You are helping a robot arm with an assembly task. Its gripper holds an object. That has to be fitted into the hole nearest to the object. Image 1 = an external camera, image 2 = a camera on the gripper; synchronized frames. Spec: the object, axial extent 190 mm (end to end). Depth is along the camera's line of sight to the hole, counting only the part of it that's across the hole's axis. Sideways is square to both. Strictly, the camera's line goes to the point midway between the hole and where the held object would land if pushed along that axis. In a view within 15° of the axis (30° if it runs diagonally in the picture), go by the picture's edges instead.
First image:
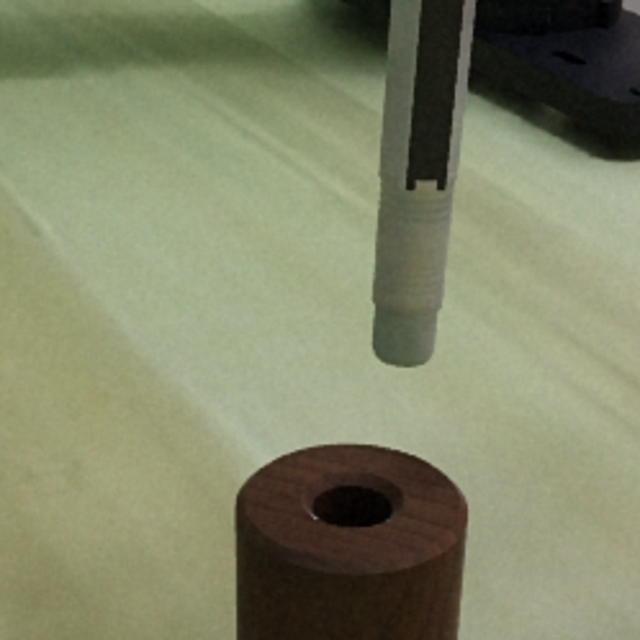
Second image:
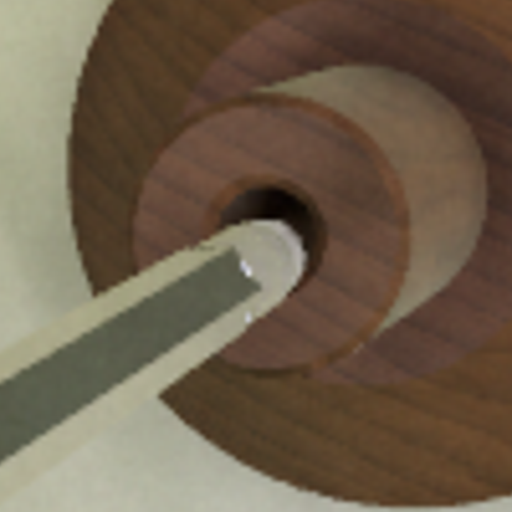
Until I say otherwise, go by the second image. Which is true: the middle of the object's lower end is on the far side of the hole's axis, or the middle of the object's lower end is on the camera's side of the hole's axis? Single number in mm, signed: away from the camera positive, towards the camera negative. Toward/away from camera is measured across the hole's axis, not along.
-5

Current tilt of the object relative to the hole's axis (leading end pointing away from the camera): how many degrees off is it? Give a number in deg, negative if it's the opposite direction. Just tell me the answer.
1
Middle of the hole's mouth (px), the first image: (352, 498)
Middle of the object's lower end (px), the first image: (402, 356)
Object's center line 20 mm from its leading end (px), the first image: (418, 176)
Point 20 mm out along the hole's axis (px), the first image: (358, 337)
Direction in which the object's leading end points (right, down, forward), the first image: [-0.08, 0.85, 0.53]
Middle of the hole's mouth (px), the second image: (263, 237)
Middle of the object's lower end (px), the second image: (267, 256)
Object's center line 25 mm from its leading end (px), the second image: (195, 301)
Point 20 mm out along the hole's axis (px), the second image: (203, 266)
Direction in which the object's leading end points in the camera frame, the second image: [0.43, -0.20, 0.88]
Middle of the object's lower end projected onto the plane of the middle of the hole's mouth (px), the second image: (316, 232)
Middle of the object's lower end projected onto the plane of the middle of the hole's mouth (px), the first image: (394, 495)
